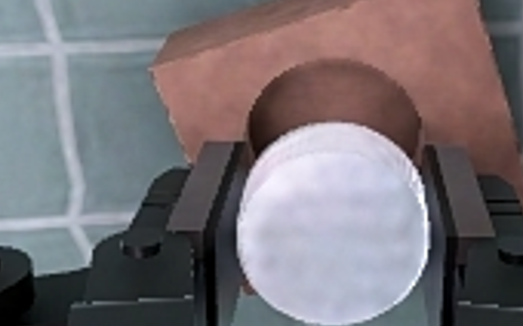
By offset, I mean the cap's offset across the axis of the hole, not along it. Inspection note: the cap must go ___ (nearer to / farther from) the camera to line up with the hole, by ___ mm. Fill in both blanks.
Nearer to, 5 mm

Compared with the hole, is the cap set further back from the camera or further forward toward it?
Further back
